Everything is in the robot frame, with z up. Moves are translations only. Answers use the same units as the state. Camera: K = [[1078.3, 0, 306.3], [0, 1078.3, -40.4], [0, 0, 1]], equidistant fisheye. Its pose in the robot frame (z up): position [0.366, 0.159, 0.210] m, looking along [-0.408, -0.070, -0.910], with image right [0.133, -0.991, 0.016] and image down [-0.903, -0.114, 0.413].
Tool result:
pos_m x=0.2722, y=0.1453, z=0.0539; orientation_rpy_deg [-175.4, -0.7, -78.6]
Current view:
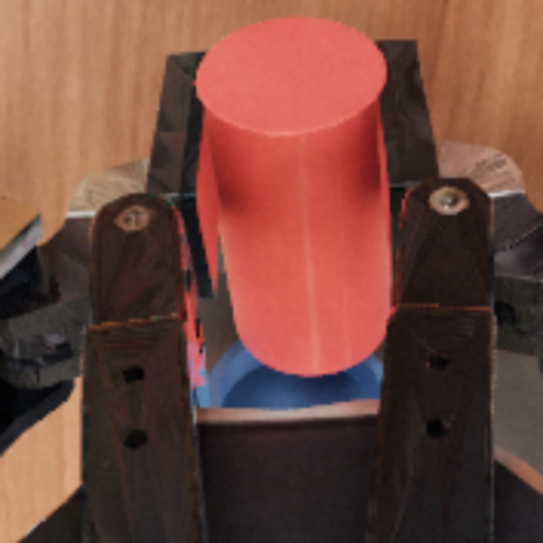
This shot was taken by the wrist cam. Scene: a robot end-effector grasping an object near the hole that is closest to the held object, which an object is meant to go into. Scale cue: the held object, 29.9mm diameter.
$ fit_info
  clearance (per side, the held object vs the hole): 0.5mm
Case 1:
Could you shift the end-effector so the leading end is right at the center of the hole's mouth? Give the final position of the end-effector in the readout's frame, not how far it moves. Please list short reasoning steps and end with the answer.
Now at x=0.2722, y=0.1453, z=0.0539
Move by x=-0.0071, y=0.0017, z=0.0167
x: 0.2722 - 0.0071 = 0.2651
y: 0.1453 + 0.0017 = 0.1470
z: 0.0539 + 0.0167 = 0.0706
=> x=0.2651, y=0.1470, z=0.0706

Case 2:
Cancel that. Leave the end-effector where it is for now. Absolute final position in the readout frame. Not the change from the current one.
x=0.2722, y=0.1453, z=0.0539

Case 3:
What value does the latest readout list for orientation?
[-175.4, -0.7, -78.6]
